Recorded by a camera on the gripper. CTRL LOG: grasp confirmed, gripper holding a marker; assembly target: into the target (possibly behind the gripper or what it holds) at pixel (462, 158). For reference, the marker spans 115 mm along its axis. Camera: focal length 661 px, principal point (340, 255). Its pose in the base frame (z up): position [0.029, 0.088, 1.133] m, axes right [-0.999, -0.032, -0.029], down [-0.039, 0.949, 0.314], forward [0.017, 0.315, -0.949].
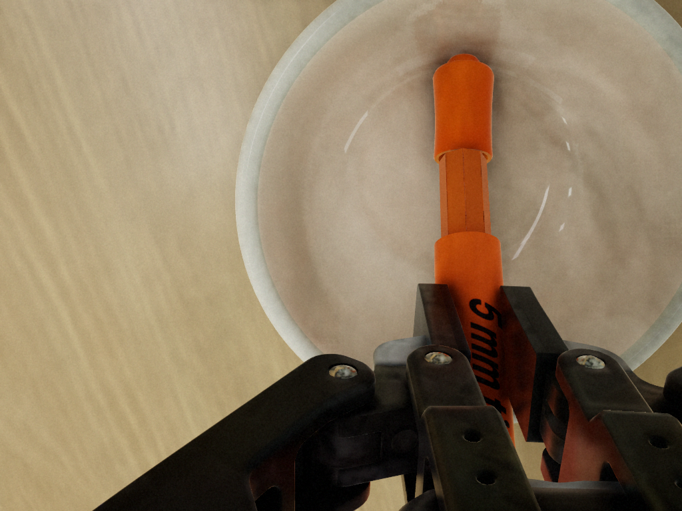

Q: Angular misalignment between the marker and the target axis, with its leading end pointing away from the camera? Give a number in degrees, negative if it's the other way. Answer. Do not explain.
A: 12
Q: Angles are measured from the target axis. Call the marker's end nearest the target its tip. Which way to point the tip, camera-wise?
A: Toward the camera.
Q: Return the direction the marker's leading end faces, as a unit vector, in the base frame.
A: [0.01, -0.74, -0.68]
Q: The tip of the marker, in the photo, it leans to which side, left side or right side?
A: left
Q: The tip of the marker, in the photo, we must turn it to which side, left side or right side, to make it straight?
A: right
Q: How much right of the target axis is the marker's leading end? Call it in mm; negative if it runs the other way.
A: -0.1
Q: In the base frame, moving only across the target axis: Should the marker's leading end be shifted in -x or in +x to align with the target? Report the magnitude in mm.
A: -x, 1.8 mm
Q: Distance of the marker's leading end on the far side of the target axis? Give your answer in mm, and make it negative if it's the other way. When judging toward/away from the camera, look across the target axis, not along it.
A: -10.0
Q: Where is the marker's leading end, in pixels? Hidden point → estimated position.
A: (462, 161)
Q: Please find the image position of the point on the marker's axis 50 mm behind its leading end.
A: (470, 326)
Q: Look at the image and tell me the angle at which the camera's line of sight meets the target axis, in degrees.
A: 70 degrees
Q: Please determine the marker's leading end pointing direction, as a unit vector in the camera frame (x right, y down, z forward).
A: [0.04, -0.91, 0.41]
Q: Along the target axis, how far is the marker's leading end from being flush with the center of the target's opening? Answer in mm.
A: 4.4 mm
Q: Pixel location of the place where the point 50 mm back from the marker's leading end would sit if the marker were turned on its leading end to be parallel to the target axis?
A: (461, 334)
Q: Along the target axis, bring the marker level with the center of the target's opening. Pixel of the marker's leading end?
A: (462, 146)
